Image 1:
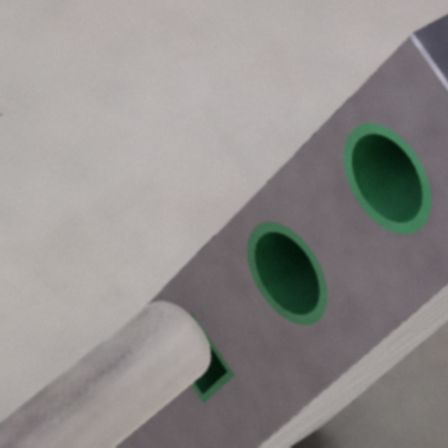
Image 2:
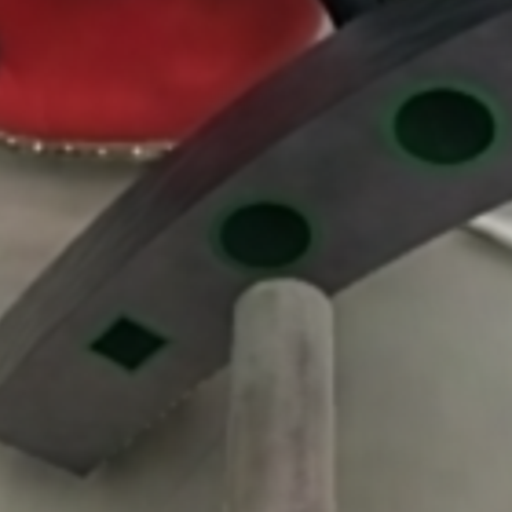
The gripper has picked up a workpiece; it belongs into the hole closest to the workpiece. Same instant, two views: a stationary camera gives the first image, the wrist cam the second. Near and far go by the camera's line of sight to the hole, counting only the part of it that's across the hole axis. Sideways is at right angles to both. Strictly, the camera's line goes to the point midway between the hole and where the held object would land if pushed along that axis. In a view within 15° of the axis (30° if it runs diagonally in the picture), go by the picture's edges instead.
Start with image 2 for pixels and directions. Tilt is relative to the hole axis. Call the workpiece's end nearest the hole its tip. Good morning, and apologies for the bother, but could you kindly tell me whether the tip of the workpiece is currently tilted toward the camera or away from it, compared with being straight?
Toward
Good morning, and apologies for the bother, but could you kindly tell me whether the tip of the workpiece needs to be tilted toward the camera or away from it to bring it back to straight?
Away
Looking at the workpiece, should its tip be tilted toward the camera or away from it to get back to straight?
away
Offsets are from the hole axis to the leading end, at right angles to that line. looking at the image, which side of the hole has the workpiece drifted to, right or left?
right
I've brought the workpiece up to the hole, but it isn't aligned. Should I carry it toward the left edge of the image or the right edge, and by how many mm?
The left edge, 3.0 mm
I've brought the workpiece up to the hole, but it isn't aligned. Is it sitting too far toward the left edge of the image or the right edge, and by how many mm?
The right edge, 3.0 mm
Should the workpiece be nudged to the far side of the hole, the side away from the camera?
Yes
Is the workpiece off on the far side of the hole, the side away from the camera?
No
